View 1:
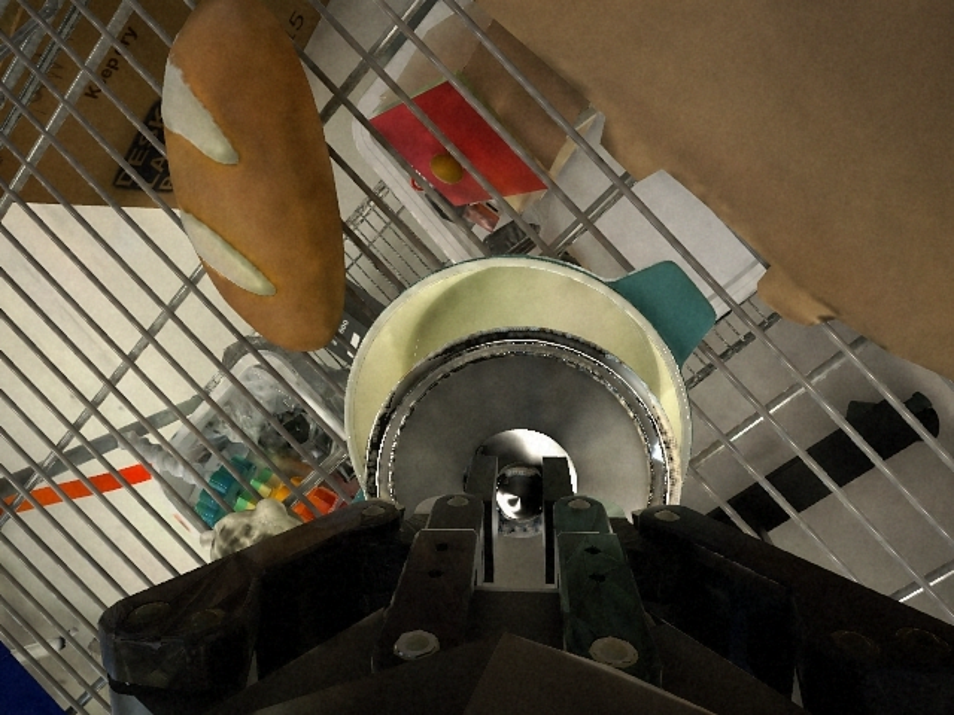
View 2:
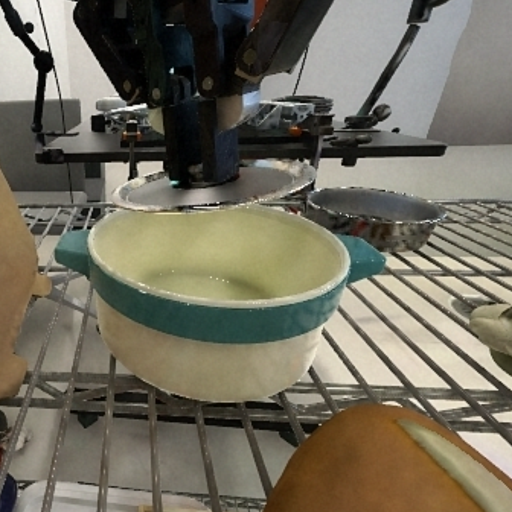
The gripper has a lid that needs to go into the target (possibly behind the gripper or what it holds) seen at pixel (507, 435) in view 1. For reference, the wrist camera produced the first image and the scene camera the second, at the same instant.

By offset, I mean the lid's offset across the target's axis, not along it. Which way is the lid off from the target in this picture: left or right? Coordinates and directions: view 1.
right

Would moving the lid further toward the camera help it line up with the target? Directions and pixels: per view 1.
Yes

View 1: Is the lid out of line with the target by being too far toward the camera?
No

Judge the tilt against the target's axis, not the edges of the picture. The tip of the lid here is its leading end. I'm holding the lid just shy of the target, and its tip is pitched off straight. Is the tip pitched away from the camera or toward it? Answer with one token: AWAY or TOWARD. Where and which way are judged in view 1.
AWAY

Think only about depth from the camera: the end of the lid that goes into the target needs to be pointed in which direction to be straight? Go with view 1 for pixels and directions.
Toward the camera

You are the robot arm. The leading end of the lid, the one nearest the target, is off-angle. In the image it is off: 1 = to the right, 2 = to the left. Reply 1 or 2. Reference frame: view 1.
2
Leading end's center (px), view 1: (519, 479)
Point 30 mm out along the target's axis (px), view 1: (491, 469)
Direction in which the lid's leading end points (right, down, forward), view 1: [0.06, -0.16, 0.98]
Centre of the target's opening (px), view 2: (205, 234)
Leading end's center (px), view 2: (204, 187)
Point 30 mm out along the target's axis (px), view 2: (211, 178)
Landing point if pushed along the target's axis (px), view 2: (200, 227)
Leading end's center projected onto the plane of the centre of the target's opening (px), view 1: (527, 453)

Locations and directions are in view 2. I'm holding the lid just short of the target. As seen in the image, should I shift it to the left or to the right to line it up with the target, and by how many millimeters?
To the right, 3 mm
